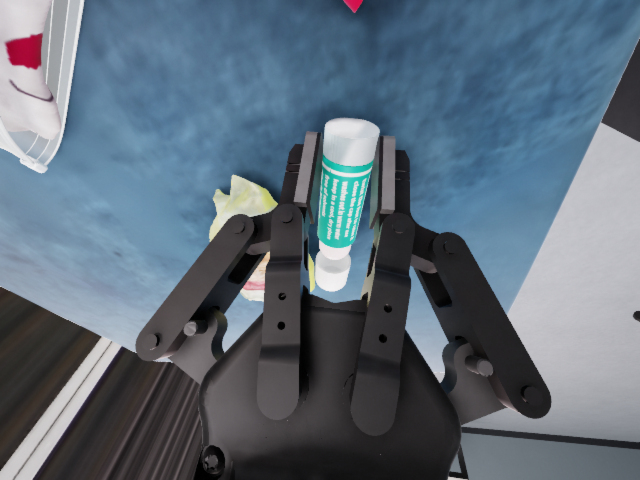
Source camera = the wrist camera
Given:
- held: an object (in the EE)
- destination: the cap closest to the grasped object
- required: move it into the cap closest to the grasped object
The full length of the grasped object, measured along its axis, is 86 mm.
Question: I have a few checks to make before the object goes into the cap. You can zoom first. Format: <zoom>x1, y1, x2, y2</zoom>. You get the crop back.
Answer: <zoom>270, 150, 410, 290</zoom>
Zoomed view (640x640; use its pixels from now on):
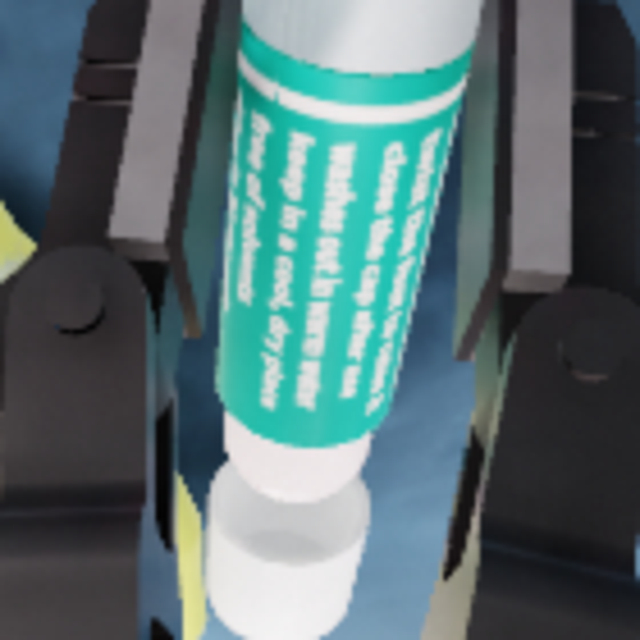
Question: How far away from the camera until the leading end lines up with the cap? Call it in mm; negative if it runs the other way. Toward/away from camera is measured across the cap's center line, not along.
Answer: -2
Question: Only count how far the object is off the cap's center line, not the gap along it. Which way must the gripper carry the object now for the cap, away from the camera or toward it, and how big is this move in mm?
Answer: Toward the camera, 2 mm.
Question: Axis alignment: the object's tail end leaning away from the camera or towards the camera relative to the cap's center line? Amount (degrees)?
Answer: 0 deg
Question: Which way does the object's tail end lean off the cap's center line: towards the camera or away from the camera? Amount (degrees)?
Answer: 0 deg
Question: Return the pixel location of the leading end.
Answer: (293, 457)
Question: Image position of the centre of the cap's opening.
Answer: (289, 500)
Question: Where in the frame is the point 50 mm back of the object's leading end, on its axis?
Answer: (332, 192)
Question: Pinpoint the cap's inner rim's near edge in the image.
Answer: (282, 555)
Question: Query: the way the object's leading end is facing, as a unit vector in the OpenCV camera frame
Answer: [-0.06, 0.70, 0.72]
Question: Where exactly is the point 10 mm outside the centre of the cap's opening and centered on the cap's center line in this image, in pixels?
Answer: (295, 459)
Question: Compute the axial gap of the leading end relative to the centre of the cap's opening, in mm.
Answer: 8 mm
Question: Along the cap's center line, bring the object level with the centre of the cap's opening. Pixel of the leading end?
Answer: (289, 490)
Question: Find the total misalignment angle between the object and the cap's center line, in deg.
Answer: 1 deg
